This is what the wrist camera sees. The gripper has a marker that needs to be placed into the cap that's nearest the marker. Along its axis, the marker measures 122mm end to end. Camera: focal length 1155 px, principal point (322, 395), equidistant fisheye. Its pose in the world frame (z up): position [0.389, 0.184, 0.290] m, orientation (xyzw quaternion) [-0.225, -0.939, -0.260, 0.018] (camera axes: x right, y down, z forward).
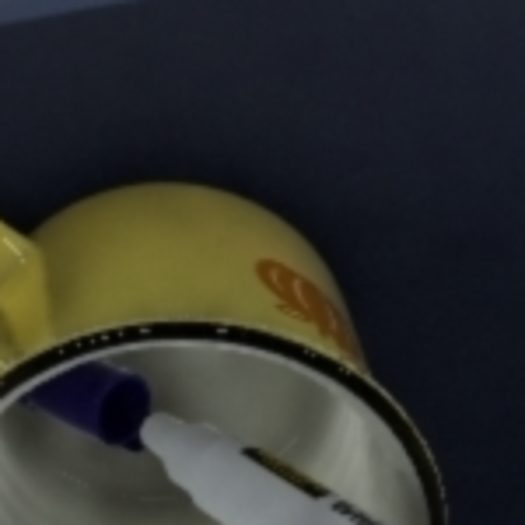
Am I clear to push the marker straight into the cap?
Not yet. Swing the marker's back end 6 deg up in the image and 6 deg away from the camera, pivoting on its leading end. Move the marker 4.7 mm away from the camera. Then push it straight in.
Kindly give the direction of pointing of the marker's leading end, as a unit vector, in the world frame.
[0.51, -0.23, -0.83]
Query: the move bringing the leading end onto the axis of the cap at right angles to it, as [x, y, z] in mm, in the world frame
[-1.2, 3.9, -2.4]
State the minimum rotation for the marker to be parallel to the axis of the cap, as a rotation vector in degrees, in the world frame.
[-3, -8, 1]
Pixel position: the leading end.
(133, 414)
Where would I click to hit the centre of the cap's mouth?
(123, 410)
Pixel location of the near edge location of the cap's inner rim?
(103, 400)
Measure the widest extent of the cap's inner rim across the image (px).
64 px
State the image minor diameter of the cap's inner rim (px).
44 px
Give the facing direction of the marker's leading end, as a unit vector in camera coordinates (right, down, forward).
[-0.67, -0.36, 0.65]
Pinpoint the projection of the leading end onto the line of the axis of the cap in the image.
(148, 421)
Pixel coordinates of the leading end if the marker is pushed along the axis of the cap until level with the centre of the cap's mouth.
(108, 403)
